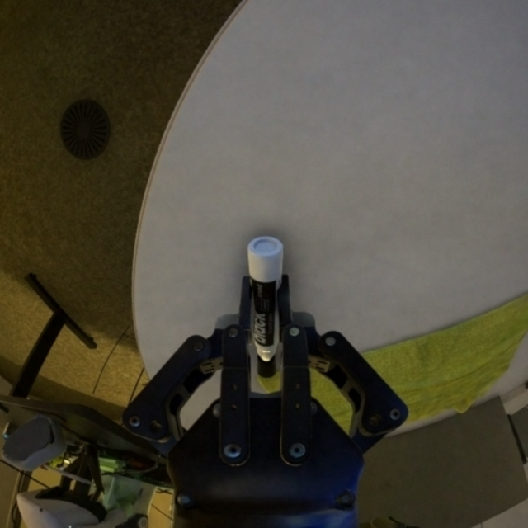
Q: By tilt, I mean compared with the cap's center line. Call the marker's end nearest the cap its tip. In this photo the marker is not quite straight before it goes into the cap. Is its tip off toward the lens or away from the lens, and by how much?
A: Away from the lens, 2°

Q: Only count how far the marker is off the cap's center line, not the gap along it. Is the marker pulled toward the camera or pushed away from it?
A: pulled

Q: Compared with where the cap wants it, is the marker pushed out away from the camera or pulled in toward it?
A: Pulled in

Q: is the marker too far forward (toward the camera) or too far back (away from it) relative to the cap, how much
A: too far forward, 4 mm
